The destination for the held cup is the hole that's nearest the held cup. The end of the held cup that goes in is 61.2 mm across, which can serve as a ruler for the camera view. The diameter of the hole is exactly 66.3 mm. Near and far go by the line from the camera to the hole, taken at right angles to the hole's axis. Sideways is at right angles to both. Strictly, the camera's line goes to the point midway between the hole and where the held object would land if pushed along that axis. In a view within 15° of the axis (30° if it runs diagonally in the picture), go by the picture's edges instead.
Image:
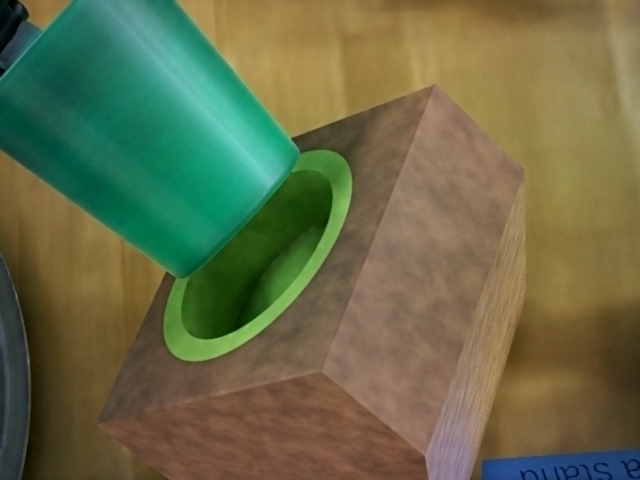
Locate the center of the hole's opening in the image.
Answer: [255, 253]
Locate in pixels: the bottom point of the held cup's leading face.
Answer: [181, 281]
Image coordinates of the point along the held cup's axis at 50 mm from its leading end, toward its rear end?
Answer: [126, 108]
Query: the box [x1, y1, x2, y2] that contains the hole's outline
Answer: [181, 169, 332, 339]
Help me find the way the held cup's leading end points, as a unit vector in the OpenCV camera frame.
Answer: [0.72, 0.68, 0.13]
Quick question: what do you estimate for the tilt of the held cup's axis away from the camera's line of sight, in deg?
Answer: 85°
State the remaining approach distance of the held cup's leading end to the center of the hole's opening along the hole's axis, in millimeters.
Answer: 10.8 mm
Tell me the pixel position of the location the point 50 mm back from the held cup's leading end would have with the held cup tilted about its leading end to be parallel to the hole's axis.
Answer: [128, 120]
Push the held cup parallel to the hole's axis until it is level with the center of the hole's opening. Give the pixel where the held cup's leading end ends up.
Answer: [265, 237]
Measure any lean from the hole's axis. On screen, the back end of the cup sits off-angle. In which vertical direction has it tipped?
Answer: Up
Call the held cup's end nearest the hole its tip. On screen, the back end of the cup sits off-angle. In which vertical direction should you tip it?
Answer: Down
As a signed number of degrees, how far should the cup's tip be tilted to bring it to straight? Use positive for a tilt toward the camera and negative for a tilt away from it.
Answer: -20°
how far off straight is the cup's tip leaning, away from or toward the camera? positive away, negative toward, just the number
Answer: -20°
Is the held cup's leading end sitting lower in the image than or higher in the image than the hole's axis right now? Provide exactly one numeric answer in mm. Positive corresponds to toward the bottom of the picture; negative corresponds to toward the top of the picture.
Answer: -5.9
